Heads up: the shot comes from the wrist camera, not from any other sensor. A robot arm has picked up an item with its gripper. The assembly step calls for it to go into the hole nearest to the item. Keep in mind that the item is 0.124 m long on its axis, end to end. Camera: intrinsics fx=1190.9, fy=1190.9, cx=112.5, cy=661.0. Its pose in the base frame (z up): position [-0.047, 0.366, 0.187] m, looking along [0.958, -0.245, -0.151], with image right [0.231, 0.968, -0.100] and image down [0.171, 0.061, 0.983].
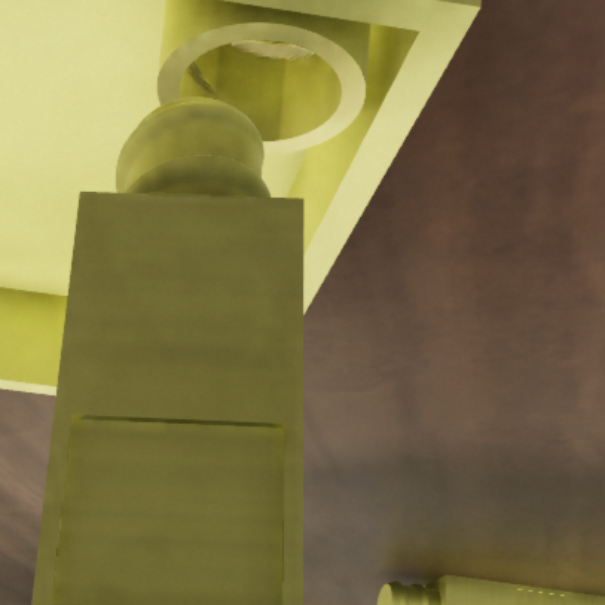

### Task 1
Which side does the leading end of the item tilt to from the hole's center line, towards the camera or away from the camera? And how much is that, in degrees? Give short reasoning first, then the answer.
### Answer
If it were straight, the item would be seen about 58° from end-on
It's seen about 41° from end-on
Its back end leans 58 - 41 = 17° towards the camera, so its leading end points away from the camera
Final answer: 17 degrees away
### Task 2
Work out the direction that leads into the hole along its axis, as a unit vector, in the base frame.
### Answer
[0.00, 0.00, -1.00]
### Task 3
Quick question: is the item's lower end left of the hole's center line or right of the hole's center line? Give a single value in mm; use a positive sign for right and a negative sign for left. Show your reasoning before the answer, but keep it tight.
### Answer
Leading end at (196, 151), hole at (260, 93)
Gap along the axis ≈ 10.3 mm
Pushed straight in, it lands at (202, 89)
Its miss has a component of 57.8 px left
Scale that way ≈ 6.5 px/mm
Offset = 57.8 / 6.5 = 8.9 mm
Final answer: -8.9
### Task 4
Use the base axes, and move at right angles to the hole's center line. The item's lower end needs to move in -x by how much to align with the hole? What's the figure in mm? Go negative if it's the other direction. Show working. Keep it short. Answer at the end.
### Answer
Move right ≈ 8.9 mm, along [0.19, 0.98, 0.00]
Move away from the camera ≈ 0.1 mm, along [0.98, -0.19, 0.00]
x: 8.9 × 0.19 + 0.1 × 0.98 = 1.8 mm
Final answer: -1.8
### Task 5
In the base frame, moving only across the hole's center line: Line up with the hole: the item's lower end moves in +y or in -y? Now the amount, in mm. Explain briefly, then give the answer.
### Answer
Move right ≈ 8.9 mm, along [0.19, 0.98, 0.00]
Move away from the camera ≈ 0.1 mm, along [0.98, -0.19, 0.00]
y: 8.9 × 0.98 + 0.1 × -0.19 = 8.7 mm
Final answer: 8.7 mm +y
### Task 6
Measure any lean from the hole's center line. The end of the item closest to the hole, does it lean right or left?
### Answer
It leans left.
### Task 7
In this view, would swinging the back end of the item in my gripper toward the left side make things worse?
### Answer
No
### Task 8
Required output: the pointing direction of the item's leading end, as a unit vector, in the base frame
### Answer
[0.28, -0.09, -0.96]
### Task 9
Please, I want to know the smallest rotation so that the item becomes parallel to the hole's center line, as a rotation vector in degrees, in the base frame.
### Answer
[5, 16, 0]
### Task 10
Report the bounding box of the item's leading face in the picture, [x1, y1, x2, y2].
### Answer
[129, 93, 264, 203]
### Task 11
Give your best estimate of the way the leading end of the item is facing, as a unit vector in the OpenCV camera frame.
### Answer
[0.07, -0.90, 0.44]
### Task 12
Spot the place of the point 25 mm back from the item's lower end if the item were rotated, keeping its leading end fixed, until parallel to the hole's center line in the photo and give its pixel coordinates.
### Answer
(181, 304)
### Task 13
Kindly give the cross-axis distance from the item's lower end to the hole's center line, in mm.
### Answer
8.9
